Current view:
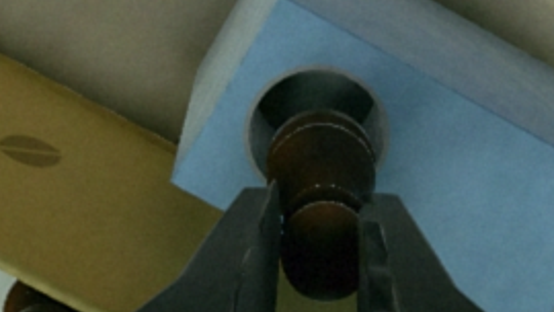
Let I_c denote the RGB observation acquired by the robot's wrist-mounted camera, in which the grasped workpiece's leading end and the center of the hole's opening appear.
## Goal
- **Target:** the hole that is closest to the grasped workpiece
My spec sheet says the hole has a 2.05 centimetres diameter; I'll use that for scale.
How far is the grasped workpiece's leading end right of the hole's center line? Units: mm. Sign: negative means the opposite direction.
0.5

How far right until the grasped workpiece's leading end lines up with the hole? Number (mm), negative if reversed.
-0.5

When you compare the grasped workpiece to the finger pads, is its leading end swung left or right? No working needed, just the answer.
Left

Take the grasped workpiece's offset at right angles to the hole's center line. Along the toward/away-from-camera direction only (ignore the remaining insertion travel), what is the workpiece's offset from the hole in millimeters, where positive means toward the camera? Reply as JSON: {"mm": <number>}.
{"mm": -2.4}

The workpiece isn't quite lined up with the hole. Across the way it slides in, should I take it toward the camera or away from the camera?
toward
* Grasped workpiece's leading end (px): (320, 156)
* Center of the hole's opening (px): (316, 135)
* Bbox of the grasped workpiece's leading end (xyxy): [268, 105, 372, 206]
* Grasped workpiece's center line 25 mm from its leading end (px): (326, 257)
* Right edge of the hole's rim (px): (384, 133)
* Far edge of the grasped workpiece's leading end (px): (321, 206)
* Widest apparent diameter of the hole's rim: 136 px
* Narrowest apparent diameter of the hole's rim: 130 px
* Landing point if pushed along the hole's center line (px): (320, 150)
